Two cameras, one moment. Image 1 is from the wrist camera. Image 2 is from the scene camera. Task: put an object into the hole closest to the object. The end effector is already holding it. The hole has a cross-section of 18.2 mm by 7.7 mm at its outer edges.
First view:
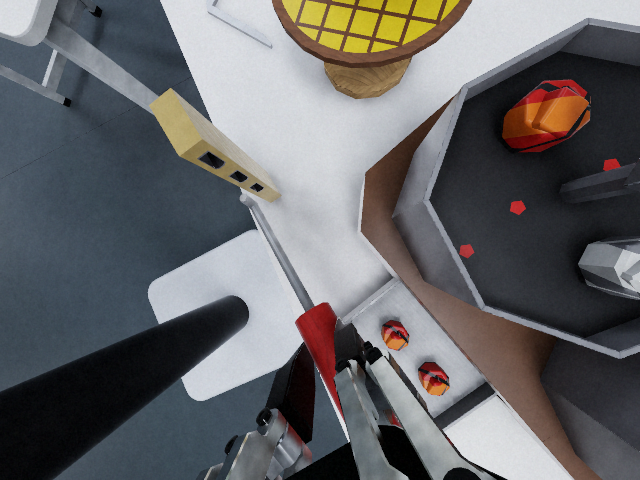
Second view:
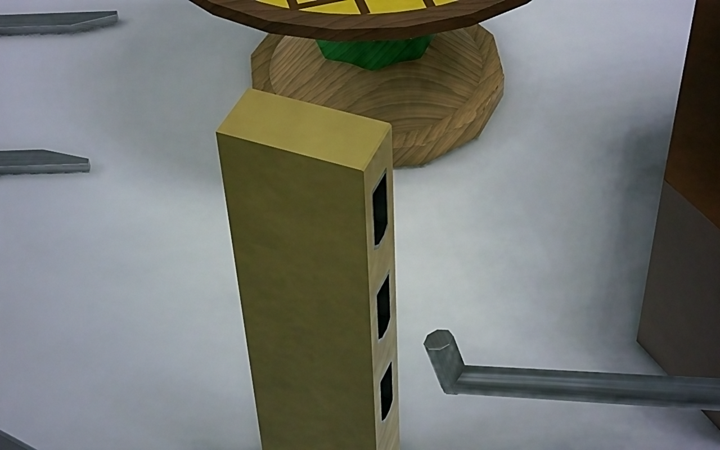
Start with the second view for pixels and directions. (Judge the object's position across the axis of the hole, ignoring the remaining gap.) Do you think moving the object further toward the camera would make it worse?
No
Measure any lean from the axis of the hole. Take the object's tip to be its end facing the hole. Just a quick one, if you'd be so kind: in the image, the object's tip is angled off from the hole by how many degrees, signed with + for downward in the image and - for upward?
+13°
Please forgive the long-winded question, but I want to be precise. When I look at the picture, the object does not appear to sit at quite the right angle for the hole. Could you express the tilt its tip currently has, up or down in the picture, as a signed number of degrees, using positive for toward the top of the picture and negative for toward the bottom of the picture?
-13°
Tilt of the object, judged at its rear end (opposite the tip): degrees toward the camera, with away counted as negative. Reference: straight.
12°
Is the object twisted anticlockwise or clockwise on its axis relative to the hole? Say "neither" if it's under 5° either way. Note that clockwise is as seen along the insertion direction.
neither
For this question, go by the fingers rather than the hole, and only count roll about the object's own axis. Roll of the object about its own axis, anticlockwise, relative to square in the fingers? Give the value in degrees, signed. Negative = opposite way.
0
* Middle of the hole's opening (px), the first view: (239, 177)
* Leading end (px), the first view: (248, 199)
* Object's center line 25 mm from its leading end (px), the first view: (260, 221)
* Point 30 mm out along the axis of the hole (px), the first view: (258, 208)
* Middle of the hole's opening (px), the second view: (383, 309)
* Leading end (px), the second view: (434, 363)
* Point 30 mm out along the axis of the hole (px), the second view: (499, 343)
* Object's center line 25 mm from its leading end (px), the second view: (531, 368)
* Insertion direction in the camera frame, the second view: [-0.92, -0.25, 0.30]
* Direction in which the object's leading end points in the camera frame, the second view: [-0.88, 0.00, 0.47]
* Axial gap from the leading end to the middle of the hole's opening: 15.7 mm
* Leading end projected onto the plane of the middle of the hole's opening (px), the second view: (375, 345)
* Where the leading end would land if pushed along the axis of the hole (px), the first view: (238, 183)
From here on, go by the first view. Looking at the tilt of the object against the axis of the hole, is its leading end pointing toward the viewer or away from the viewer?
Away
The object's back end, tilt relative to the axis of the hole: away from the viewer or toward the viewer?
Toward
